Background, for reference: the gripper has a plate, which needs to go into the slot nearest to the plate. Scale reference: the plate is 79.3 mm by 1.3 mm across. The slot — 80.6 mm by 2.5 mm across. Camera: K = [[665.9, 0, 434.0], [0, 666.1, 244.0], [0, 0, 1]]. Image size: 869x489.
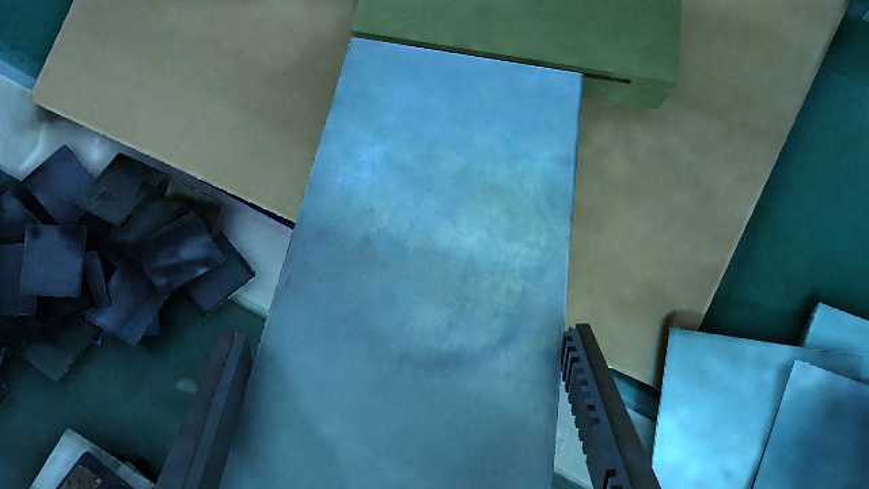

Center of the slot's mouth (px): (514, 63)
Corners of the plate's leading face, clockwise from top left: (352, 36), (583, 73), (582, 75), (352, 39)
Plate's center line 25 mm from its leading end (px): (455, 113)
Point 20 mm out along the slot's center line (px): (507, 113)
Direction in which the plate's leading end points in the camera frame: [0.16, -0.87, 0.46]
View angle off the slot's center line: 54°
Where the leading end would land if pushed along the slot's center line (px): (468, 47)
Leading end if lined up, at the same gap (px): (513, 71)
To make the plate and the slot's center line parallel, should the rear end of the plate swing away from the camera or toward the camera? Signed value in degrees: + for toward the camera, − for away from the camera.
-8
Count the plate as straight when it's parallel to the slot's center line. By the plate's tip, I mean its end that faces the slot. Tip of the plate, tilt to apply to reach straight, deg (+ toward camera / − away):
8°
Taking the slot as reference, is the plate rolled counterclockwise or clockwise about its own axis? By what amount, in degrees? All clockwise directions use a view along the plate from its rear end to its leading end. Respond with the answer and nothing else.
0°
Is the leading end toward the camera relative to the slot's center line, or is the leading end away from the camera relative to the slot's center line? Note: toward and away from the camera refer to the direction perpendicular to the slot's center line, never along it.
Toward
